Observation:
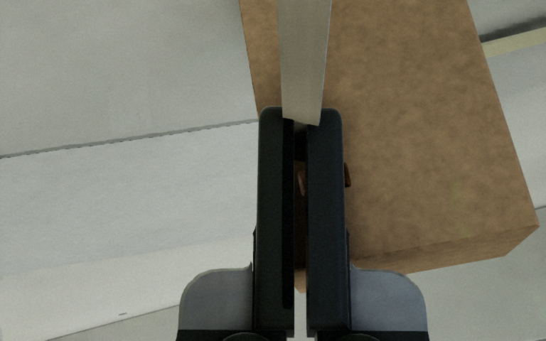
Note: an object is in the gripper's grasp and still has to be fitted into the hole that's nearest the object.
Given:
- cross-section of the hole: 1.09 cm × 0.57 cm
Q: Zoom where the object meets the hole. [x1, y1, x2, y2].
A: [230, 90, 400, 260]
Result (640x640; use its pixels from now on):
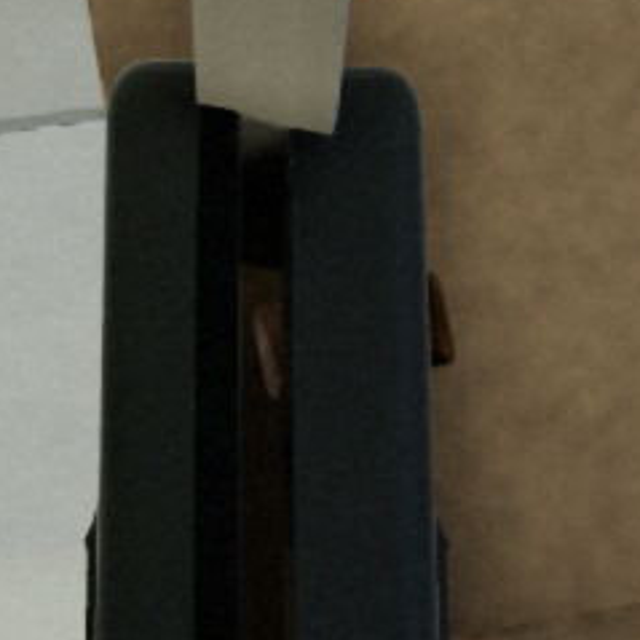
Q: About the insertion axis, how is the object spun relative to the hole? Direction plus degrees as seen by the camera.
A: CW 22°
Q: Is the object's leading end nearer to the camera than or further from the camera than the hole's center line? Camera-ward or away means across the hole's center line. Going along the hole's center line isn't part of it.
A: further
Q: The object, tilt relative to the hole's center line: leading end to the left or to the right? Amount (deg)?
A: 6 degrees left
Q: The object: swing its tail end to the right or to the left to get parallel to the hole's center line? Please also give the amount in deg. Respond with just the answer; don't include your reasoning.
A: 6 degrees left
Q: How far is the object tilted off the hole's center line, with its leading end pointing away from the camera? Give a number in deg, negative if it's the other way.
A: 2
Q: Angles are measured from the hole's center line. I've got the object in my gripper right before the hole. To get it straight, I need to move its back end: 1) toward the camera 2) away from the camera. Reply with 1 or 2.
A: 2
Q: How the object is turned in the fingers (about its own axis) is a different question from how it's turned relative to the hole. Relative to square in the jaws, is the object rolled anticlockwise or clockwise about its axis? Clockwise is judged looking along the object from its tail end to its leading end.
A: clockwise
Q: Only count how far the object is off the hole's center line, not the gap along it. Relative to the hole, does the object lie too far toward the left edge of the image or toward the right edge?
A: It lies too far toward the left edge.
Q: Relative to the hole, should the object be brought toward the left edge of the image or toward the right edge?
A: It should be brought toward the right edge.
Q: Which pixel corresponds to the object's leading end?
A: (263, 257)
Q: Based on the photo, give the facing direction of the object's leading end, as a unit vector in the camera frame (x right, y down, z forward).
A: [0.03, 0.32, 0.95]
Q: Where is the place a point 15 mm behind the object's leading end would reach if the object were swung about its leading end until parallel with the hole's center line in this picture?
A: (232, 155)
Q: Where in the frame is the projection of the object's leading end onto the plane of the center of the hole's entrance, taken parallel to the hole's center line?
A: (272, 285)
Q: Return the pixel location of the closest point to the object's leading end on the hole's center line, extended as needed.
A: (347, 308)
